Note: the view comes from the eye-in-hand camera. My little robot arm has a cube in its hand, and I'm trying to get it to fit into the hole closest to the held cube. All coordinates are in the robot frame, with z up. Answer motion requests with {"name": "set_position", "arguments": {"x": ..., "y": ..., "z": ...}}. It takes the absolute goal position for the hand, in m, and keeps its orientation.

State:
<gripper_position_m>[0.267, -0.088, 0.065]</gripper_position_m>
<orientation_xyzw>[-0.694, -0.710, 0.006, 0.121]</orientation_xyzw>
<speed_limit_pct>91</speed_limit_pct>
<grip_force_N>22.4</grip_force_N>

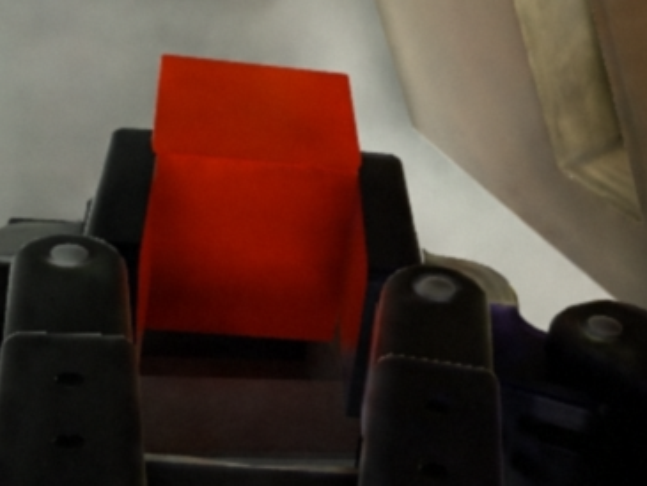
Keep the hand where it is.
{"name": "set_position", "arguments": {"x": 0.267, "y": -0.088, "z": 0.065}}
